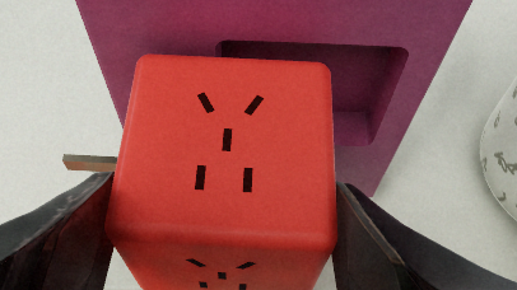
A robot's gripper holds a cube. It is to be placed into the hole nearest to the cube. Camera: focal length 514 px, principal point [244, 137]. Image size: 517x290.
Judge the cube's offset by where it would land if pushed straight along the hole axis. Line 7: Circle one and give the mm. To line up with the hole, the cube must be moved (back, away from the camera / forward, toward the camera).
Back, away from the camera, 1.4 mm
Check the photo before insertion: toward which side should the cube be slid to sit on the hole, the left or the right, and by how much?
The right, 24.8 mm
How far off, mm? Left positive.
24.8 mm
